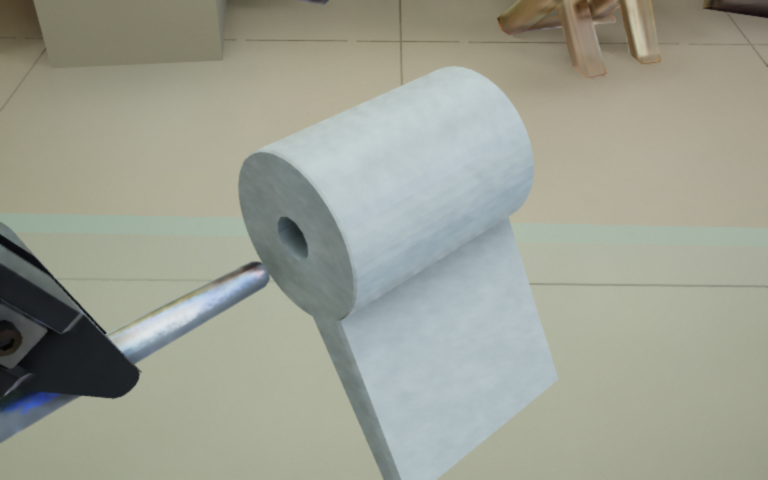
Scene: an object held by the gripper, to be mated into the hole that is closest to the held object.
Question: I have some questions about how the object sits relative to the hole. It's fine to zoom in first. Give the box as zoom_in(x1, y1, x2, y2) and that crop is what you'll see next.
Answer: zoom_in(180, 140, 370, 330)
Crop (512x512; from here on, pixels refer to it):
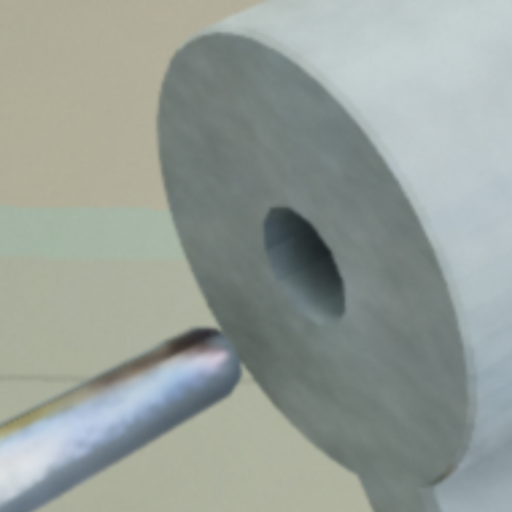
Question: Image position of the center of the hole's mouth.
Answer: (303, 266)
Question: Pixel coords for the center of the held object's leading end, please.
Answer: (228, 352)
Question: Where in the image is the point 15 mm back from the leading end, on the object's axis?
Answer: (87, 428)
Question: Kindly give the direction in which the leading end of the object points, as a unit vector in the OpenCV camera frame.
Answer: [0.73, -0.42, 0.54]
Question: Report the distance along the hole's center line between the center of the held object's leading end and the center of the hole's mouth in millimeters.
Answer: 5.6 mm
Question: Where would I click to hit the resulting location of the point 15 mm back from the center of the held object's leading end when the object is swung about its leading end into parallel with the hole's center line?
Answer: (87, 428)
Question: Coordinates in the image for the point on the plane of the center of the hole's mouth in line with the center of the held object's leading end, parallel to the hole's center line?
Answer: (277, 325)
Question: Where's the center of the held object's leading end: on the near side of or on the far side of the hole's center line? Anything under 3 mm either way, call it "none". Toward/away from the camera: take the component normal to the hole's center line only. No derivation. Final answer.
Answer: far side
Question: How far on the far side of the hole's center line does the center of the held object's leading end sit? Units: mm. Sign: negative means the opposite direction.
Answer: 10.3
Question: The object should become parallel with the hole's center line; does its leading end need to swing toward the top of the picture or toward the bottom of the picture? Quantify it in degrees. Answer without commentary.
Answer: 0°
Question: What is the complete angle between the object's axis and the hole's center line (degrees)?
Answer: 0
